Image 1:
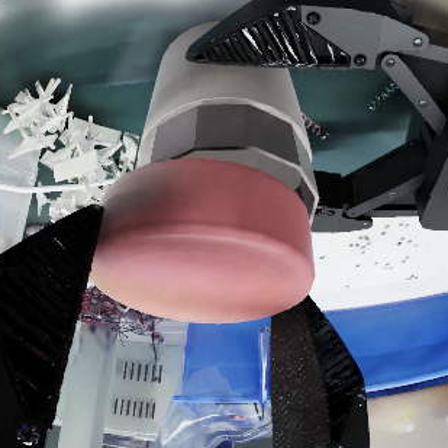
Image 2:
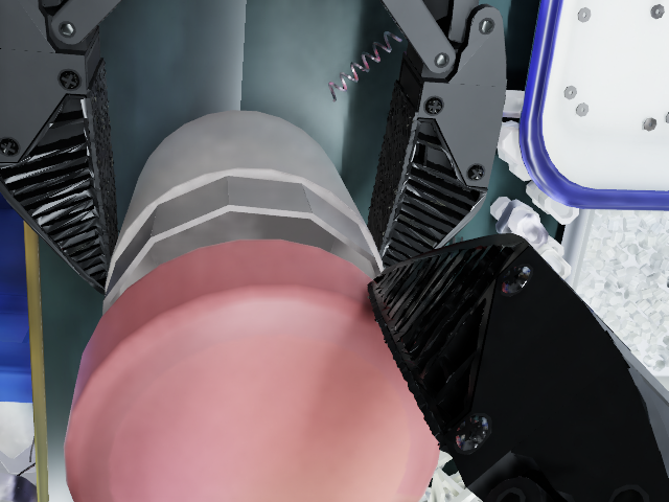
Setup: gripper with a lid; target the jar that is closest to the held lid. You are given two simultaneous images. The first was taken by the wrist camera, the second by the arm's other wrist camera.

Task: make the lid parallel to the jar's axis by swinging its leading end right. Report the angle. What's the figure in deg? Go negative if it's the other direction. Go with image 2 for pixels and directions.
4
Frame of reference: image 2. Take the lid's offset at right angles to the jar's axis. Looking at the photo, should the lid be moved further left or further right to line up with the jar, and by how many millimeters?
Further right, 1.0 mm
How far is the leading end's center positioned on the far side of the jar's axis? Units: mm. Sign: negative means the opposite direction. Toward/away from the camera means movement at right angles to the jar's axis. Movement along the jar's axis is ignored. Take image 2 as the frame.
8.4
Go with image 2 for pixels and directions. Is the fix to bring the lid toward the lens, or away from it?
Toward the lens, 8.4 mm.
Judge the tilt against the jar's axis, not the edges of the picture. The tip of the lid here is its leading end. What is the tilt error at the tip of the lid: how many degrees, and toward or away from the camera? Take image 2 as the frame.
2° toward the camera
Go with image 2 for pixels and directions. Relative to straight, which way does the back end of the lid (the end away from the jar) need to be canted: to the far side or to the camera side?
Camera side
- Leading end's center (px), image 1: [203, 227]
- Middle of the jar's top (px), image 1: [225, 215]
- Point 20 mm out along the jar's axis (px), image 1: [225, 260]
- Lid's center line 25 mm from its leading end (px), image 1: [198, 288]
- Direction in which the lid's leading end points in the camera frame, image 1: [0.09, -0.74, 0.67]
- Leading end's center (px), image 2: [252, 389]
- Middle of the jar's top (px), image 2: [253, 347]
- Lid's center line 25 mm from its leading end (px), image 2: [264, 458]
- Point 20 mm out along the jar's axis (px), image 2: [256, 393]
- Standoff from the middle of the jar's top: 5.4 mm
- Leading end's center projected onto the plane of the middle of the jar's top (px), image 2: [251, 377]
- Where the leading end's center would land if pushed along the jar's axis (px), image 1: [203, 216]
